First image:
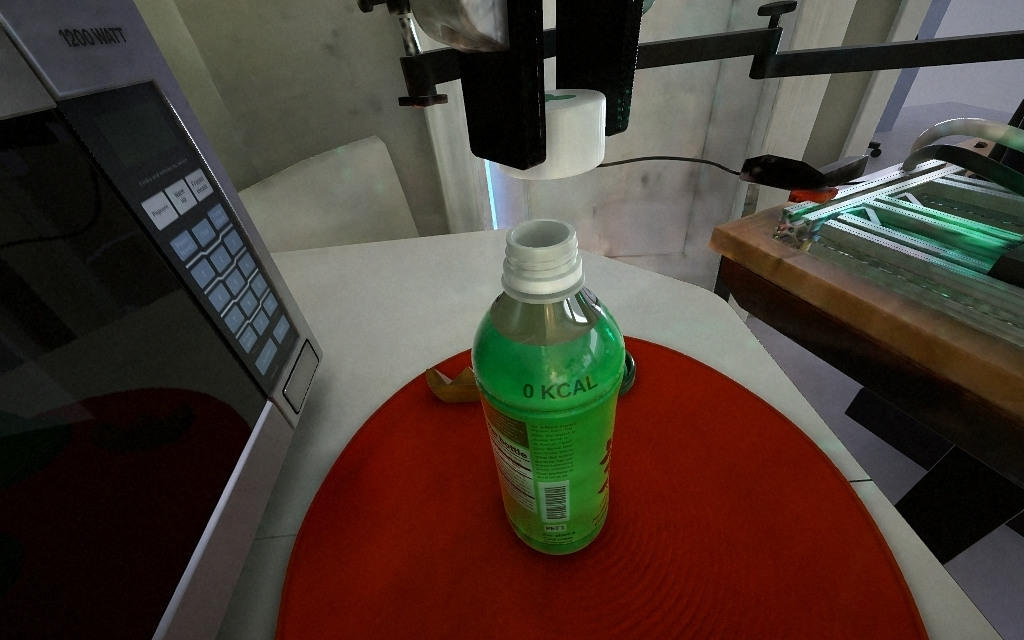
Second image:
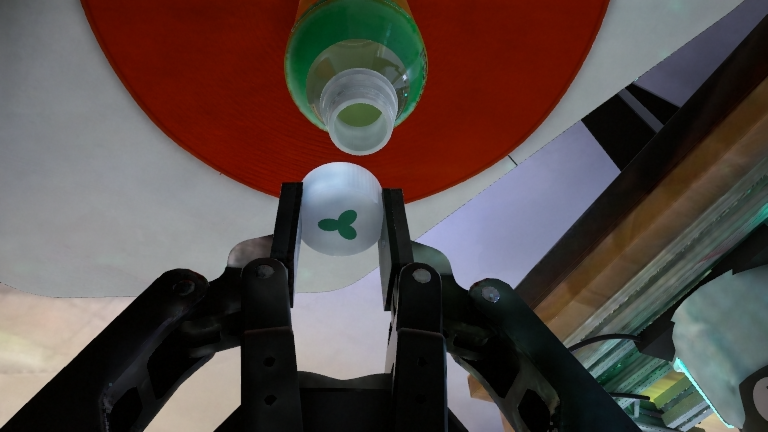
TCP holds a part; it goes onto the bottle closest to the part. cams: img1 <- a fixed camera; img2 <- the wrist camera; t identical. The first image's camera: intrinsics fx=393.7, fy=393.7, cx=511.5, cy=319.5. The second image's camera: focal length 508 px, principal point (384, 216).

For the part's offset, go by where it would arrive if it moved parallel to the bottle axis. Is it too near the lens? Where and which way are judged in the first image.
Yes

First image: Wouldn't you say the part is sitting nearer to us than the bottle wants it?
Yes

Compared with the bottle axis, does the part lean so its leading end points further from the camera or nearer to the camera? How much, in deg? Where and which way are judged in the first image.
0°

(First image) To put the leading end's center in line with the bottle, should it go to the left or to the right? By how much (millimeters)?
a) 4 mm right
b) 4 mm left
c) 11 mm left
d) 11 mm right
b

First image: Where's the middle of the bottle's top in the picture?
(540, 233)

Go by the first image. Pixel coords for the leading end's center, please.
(549, 162)

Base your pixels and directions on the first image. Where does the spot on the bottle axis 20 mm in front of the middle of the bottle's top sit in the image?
(536, 177)

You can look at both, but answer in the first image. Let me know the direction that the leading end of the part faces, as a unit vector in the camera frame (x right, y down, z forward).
[0.10, 0.78, 0.61]

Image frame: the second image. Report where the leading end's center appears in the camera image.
(340, 196)

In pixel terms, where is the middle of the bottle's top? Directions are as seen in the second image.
(360, 127)

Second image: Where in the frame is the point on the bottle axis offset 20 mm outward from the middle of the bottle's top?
(362, 154)

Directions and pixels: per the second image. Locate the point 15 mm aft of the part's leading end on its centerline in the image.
(340, 222)

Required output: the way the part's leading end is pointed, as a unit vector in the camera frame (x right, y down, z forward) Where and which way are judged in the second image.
[-0.07, -0.61, 0.79]

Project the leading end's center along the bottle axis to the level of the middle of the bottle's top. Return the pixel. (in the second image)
(340, 154)

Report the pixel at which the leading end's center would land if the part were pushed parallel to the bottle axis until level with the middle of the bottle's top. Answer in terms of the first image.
(553, 251)

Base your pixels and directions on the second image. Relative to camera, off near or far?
Far

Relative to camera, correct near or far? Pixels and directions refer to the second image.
Near
